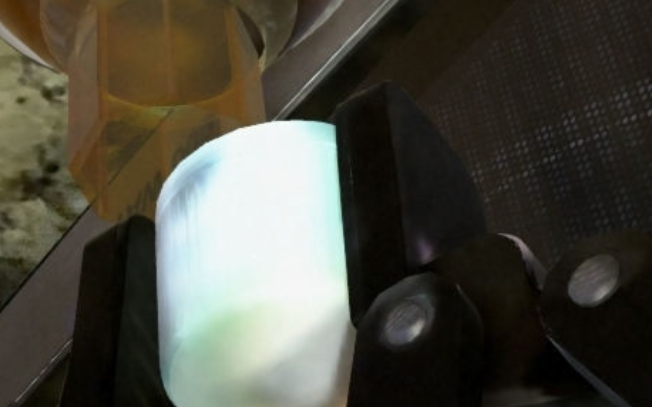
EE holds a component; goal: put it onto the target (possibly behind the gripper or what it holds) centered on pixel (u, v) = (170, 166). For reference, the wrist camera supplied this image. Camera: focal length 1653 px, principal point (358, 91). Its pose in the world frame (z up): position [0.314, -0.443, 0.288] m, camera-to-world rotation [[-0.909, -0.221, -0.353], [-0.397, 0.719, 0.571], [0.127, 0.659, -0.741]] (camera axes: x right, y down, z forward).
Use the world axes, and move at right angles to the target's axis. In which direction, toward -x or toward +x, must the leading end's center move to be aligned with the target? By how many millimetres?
+x, 10.9 mm

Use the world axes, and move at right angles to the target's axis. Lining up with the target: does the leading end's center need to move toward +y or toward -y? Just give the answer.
+y

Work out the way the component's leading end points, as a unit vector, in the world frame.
[0.03, -0.04, -1.00]

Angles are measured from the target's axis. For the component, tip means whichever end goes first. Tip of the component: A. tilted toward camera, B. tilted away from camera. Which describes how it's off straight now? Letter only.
A

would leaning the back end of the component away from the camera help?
no

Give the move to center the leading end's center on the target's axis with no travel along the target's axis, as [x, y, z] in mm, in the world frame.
[10.9, 7.9, 0.0]

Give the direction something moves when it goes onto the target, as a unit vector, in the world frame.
[0.00, 0.00, -1.00]

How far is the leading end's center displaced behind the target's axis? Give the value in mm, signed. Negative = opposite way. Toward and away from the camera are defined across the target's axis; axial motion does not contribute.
-2.7

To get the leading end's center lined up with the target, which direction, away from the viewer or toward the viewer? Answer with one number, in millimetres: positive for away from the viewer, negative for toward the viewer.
+2.7
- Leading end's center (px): (283, 208)
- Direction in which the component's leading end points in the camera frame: [-0.13, -0.69, 0.71]
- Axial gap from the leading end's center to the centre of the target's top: 11.9 mm
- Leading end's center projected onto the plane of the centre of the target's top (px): (274, 141)
